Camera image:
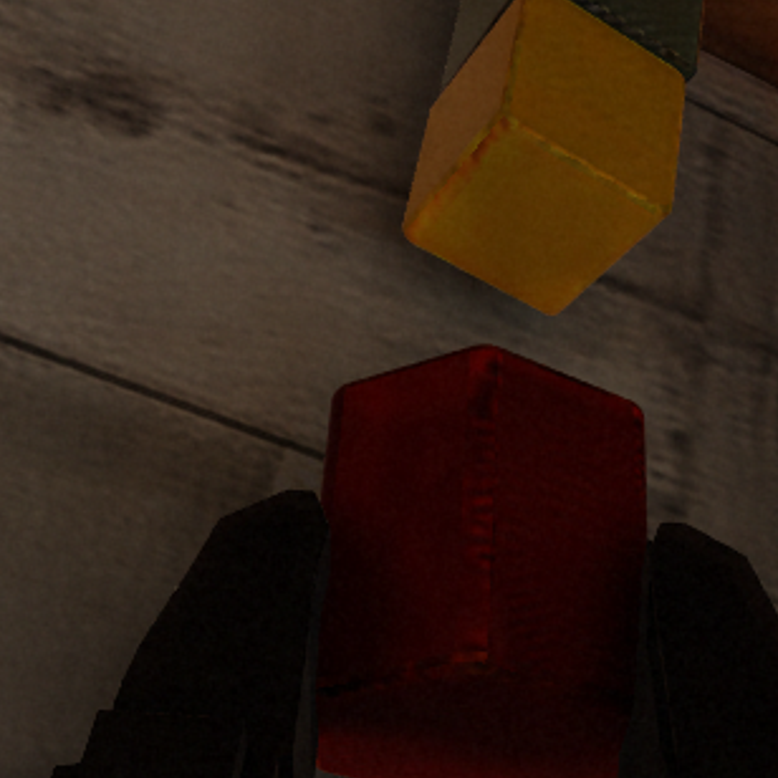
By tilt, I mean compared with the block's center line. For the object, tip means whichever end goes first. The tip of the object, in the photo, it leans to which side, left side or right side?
left

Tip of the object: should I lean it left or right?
Right.

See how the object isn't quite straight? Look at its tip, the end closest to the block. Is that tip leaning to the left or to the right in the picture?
Left

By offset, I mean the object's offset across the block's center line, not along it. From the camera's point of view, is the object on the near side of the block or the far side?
The near side.

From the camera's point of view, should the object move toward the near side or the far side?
Toward the far side.

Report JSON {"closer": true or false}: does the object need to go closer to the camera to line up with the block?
{"closer": false}

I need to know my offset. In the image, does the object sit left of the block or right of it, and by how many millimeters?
Left of it, 1 mm
